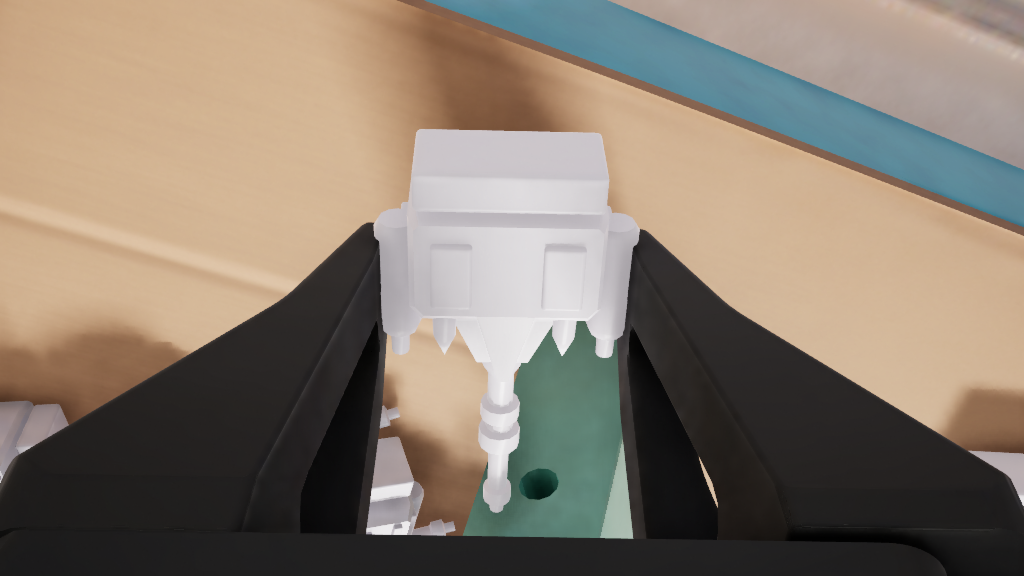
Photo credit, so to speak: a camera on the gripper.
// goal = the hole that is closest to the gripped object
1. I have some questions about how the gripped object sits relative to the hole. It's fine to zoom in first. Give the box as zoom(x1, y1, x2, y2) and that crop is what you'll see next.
zoom(360, 276, 660, 576)
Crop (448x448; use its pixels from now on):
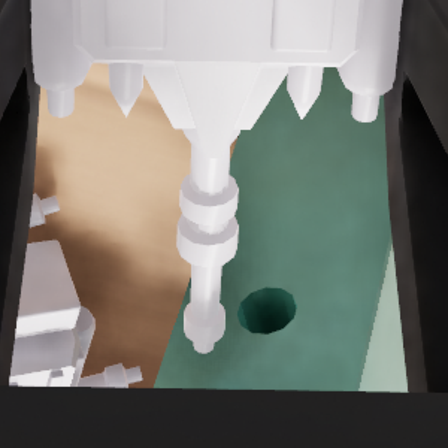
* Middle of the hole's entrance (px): (267, 310)
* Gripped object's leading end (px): (203, 345)
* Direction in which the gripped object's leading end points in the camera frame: [-0.03, 0.81, 0.58]
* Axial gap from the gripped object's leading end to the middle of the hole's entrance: 3 mm
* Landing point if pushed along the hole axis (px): (209, 364)
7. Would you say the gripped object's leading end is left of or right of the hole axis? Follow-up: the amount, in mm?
8 mm left
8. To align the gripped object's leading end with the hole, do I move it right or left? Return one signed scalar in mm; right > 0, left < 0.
8
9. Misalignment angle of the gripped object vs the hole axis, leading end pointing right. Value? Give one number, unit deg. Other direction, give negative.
-13.8
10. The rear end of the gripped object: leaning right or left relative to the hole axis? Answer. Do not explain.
Right
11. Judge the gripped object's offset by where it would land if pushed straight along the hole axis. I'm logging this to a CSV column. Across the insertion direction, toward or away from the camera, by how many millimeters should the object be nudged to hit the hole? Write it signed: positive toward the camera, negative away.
-5
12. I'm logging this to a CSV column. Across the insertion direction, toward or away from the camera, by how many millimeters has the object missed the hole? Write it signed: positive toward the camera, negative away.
5
